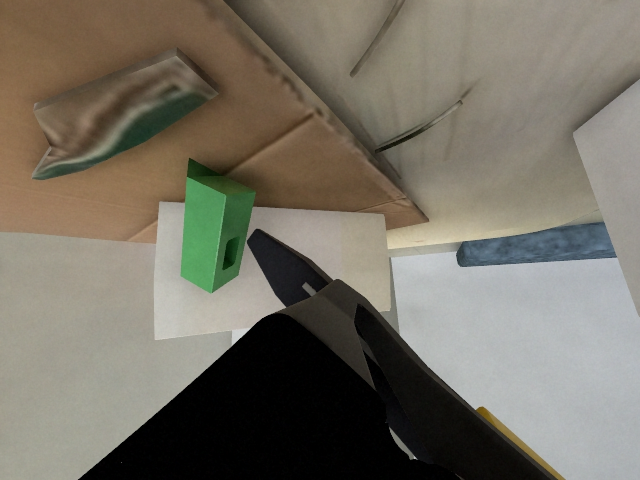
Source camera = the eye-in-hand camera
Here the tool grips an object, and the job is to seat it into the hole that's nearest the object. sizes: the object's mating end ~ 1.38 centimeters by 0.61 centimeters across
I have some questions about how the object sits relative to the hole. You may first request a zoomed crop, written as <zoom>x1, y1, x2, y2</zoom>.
<zoom>180, 120, 370, 310</zoom>
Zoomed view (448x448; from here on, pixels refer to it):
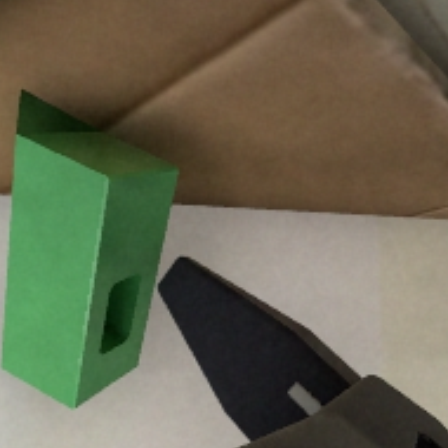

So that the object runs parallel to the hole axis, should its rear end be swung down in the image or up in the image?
up

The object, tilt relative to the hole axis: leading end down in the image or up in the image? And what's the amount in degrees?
up, 17°

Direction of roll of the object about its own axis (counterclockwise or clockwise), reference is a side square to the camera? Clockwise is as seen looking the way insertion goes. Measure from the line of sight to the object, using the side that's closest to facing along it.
counterclockwise

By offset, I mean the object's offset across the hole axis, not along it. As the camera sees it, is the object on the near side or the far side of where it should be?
the near side

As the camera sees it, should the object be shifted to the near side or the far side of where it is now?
the far side

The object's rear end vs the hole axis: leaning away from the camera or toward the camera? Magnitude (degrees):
toward, 2°

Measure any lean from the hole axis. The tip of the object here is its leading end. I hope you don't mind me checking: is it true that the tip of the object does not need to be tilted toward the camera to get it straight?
No

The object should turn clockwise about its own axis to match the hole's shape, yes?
no

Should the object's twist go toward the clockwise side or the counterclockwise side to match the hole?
counterclockwise

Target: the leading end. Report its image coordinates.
[170, 270]

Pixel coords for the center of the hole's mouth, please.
[120, 314]

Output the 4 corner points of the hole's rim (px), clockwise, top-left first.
[110, 285], [142, 271], [129, 339], [98, 357]

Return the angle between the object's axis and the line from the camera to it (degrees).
61°

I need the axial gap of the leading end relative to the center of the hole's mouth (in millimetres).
6.6 mm

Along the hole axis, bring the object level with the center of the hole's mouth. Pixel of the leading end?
[140, 255]

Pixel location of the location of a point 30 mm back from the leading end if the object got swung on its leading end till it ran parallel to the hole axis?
[315, 342]
